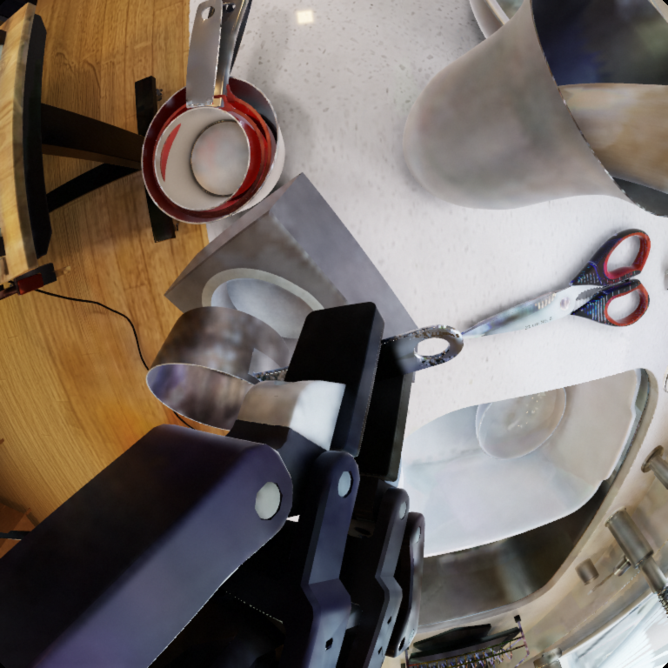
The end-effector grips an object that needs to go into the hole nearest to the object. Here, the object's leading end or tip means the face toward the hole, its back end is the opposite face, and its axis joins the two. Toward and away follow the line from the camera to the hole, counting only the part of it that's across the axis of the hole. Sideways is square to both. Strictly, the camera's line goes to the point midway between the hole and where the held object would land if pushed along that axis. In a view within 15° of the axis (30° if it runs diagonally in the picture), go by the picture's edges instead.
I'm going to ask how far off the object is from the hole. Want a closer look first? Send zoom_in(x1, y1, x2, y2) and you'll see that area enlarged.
zoom_in(150, 210, 410, 470)
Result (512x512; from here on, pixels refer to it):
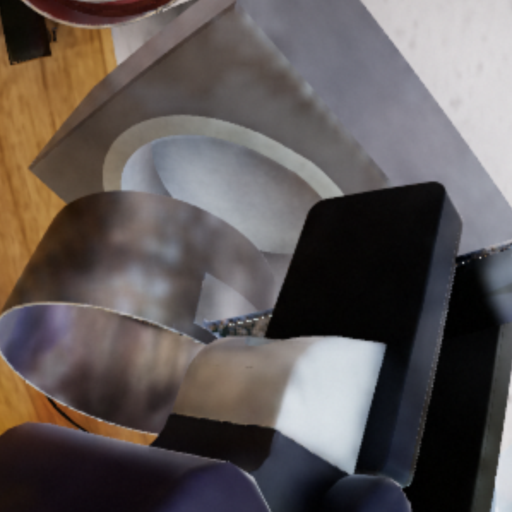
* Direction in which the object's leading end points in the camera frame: [0.07, -0.78, 0.62]
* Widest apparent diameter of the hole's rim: 238 px
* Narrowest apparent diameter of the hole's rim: 142 px
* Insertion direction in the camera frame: [0.23, -0.74, 0.63]
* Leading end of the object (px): (160, 268)
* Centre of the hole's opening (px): (228, 227)
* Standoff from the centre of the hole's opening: 17.5 mm
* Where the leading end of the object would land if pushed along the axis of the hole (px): (191, 211)

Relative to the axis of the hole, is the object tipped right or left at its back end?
Right
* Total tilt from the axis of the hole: 9 degrees
